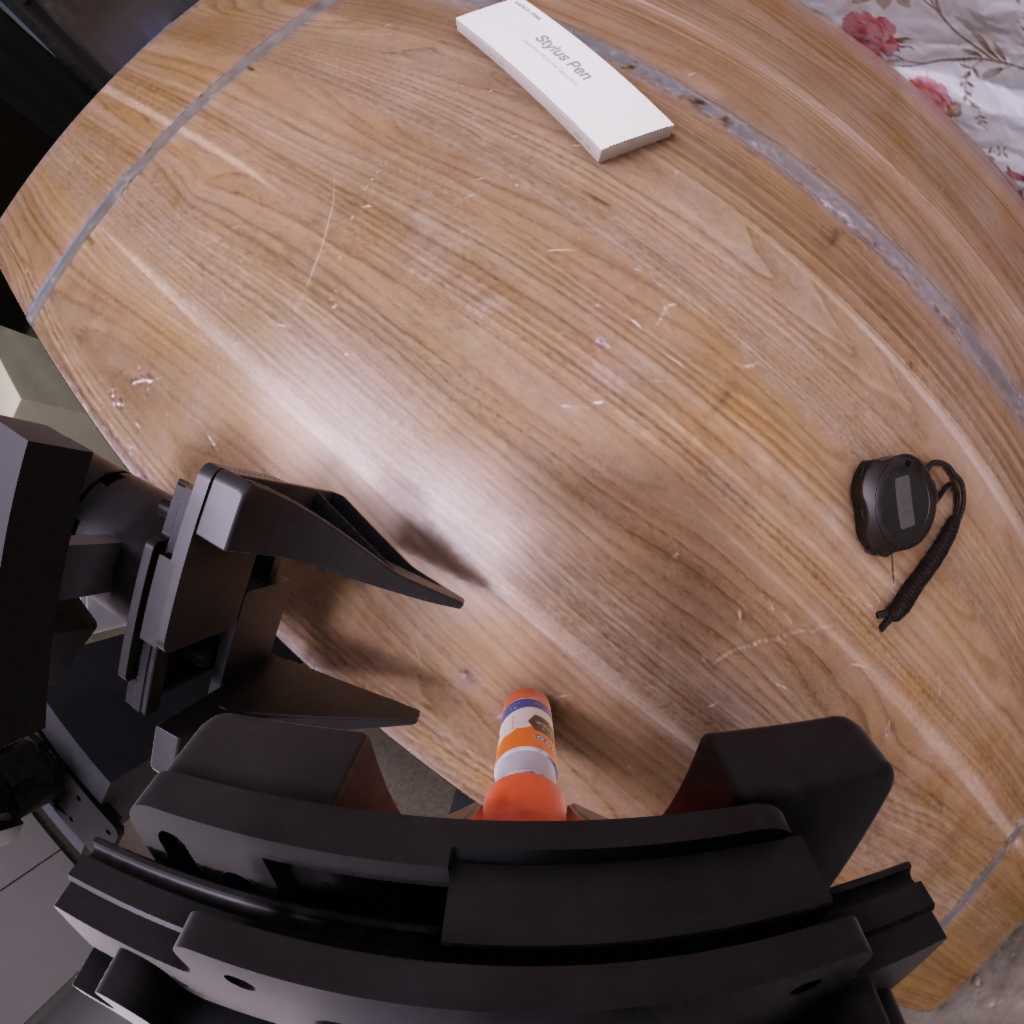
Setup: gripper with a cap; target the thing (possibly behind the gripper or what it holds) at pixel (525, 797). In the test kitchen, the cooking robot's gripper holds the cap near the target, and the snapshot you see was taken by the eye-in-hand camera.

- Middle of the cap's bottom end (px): (524,806)
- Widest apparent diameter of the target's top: 64 px
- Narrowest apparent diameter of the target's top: 52 px
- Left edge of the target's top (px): (493,796)
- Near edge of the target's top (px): (526,770)
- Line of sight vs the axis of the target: 31.3°
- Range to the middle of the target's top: 20.7 cm
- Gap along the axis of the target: 24.3 mm
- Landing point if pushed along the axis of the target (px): (524,773)

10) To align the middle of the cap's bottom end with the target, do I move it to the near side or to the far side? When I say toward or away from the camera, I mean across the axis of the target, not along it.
Far side

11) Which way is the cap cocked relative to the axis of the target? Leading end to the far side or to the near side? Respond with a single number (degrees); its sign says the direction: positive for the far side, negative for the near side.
+1.3
